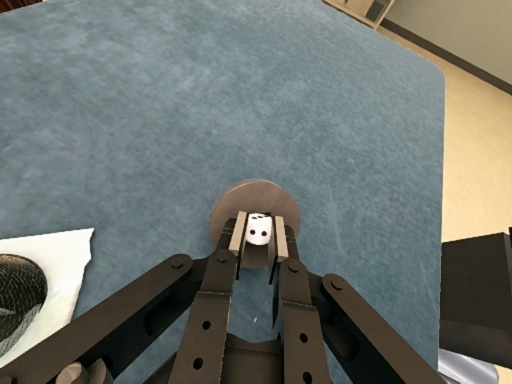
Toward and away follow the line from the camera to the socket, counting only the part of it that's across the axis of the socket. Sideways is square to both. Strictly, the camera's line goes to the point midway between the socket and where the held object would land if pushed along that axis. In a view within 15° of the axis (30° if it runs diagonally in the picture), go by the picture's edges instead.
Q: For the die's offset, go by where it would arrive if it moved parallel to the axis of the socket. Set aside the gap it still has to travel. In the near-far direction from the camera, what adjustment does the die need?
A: Move it farther from the camera.
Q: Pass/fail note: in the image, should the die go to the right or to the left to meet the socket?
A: To the left
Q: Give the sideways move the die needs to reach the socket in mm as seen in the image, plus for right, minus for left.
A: -2.2 mm
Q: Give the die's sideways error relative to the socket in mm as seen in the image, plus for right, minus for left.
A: +2.2 mm
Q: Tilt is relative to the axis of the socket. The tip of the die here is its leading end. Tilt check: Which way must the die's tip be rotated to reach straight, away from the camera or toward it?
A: The tip must be rotated 10.4° toward the camera.
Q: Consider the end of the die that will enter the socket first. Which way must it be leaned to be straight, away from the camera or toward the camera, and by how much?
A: Toward the camera, 10.4°
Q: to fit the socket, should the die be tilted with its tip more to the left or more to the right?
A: left
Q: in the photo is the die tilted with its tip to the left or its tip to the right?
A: right
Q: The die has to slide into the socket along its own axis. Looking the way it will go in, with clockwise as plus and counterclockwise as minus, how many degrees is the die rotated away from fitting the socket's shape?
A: +10.8°
